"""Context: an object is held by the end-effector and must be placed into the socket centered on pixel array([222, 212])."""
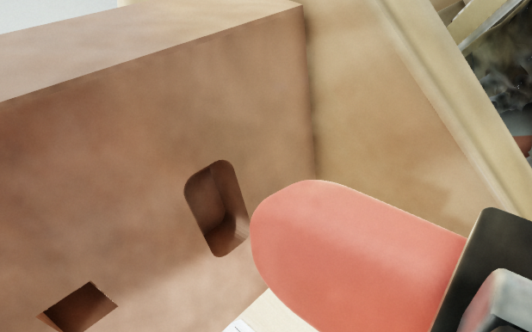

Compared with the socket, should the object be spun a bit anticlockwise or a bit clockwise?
anticlockwise
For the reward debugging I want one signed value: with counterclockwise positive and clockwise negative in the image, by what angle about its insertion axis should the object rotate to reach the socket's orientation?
11°
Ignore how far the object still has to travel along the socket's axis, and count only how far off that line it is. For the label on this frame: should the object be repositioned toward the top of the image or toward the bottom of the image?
Bottom
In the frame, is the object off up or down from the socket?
up
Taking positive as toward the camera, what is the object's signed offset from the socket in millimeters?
+17.1 mm
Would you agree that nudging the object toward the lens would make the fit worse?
Yes
